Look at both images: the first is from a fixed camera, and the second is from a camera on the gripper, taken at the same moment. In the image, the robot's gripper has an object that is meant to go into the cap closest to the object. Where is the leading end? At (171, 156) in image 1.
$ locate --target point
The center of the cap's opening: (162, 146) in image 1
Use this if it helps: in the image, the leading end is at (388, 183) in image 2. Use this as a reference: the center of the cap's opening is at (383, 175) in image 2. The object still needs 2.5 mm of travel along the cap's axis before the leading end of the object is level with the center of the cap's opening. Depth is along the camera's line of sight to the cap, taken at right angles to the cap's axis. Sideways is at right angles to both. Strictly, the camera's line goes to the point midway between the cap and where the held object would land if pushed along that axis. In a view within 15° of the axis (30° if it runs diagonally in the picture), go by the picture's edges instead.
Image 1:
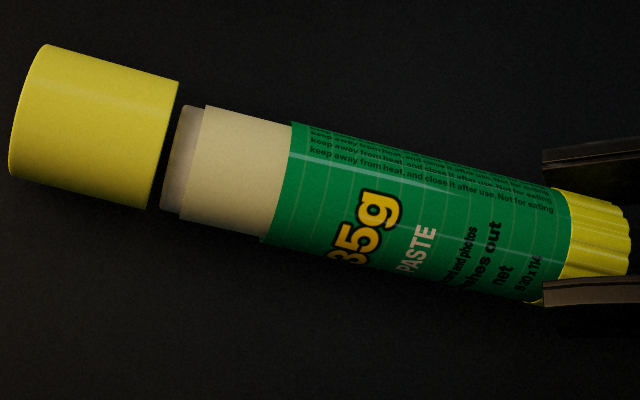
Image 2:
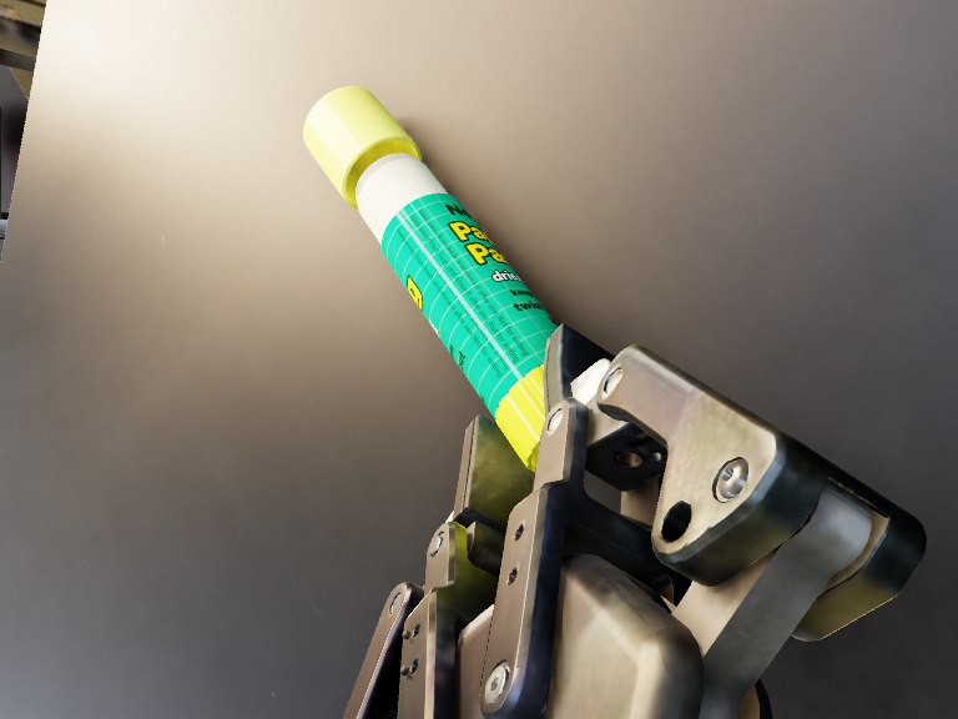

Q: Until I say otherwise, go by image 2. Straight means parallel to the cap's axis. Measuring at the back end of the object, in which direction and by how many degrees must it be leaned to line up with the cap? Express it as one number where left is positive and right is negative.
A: -2°
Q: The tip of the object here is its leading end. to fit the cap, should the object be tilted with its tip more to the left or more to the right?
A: left
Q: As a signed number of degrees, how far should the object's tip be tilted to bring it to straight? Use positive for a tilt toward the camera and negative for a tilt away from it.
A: +3°
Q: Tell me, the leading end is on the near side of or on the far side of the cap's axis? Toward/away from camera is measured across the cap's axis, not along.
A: far side
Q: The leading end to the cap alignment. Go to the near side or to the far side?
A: near side
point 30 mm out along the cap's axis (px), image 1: (287, 179)
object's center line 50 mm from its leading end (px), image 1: (375, 205)
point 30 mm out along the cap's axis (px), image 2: (429, 233)
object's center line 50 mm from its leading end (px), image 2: (462, 284)
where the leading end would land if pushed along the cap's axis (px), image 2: (384, 179)
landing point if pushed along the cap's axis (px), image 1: (160, 153)
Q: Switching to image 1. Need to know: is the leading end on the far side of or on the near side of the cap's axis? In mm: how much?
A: far side, 1 mm
